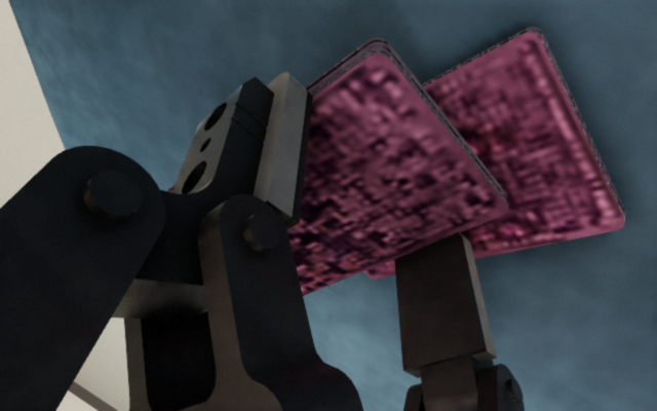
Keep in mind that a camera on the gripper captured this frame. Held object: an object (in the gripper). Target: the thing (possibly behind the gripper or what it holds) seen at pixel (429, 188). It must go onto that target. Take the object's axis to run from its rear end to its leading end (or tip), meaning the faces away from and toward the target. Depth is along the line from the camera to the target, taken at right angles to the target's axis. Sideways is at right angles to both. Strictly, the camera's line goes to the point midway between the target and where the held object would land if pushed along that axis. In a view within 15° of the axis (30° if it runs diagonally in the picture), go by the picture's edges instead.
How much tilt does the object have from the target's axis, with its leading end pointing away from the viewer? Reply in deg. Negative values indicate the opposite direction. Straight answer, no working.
-1

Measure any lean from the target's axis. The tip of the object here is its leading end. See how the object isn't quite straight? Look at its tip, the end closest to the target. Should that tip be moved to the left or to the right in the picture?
Right

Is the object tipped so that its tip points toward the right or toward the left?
Its tip points toward the left.
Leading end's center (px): [311, 204]
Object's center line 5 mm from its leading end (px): [310, 218]
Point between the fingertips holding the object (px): [361, 191]
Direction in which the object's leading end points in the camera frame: [0.04, -0.75, 0.65]
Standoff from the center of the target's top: 29 mm
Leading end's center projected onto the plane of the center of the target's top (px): [353, 157]
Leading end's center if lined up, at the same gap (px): [399, 244]
